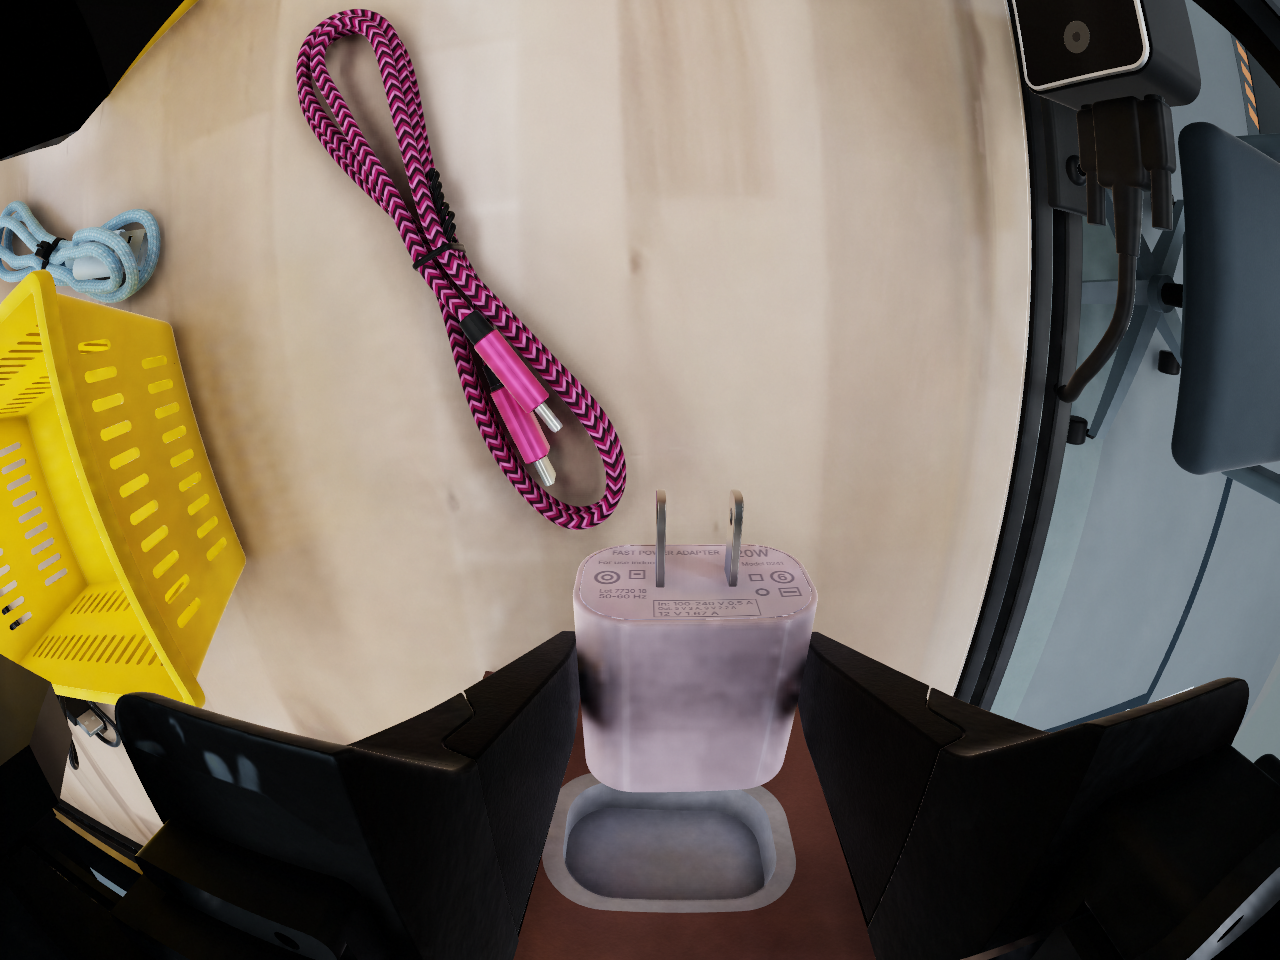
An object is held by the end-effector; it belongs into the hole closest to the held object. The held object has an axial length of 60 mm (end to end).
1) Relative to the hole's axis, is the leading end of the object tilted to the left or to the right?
right
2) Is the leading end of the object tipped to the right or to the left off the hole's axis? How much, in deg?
5° right
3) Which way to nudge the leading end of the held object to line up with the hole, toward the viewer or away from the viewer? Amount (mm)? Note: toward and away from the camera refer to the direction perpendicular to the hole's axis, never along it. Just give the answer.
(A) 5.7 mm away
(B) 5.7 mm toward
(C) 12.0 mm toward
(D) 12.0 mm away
C
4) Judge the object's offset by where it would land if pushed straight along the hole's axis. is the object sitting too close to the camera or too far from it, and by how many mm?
too far from the camera, 12.0 mm
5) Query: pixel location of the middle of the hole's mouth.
[670, 838]
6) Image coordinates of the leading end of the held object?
[684, 744]
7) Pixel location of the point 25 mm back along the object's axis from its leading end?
[690, 657]
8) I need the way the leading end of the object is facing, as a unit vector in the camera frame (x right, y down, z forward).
[0.00, 0.94, 0.34]
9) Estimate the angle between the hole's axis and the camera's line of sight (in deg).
34
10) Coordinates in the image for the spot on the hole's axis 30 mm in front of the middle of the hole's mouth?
[689, 756]
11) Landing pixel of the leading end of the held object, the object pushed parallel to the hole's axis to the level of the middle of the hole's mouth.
[673, 798]
